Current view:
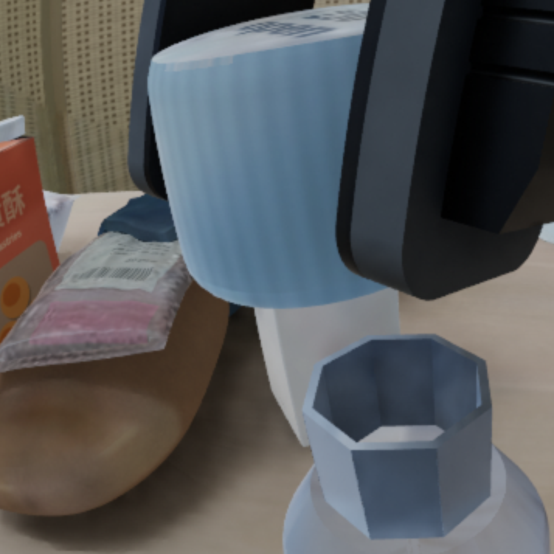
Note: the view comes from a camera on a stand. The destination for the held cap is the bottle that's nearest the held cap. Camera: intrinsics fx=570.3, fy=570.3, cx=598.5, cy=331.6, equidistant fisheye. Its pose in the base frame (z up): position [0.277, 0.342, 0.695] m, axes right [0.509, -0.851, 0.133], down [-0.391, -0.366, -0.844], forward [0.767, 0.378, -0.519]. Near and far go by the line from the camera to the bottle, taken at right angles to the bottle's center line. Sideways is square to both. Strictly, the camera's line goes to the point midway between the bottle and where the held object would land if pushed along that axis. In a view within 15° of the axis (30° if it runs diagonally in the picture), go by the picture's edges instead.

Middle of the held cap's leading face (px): (331, 222)
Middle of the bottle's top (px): (397, 384)
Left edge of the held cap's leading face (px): (191, 248)
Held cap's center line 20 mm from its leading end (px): (309, 43)
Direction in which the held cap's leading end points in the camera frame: [-0.08, 0.78, 0.61]
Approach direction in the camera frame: [-0.13, 0.84, 0.52]
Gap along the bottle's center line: 26.8 mm
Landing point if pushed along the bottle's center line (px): (352, 409)
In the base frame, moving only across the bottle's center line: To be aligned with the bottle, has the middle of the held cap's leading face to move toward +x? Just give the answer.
Yes
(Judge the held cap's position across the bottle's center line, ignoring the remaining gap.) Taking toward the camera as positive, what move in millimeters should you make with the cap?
-4.3 mm
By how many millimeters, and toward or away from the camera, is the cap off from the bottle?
4.3 mm toward the camera.
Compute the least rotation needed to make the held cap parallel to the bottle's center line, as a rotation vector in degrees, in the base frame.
[-1, 7, 0]
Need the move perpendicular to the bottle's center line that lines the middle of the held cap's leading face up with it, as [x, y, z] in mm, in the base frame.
[8.0, -0.6, 0.0]
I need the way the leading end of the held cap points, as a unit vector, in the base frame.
[0.12, 0.01, -0.99]
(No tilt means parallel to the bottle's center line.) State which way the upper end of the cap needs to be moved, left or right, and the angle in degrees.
Right, 5 degrees
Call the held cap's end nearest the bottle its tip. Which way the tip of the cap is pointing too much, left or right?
It points too much to the right.
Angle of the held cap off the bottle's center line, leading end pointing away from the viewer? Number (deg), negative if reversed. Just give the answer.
+5
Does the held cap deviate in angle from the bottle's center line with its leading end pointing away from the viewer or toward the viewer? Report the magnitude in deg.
Away, 5 degrees
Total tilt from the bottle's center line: 7 degrees
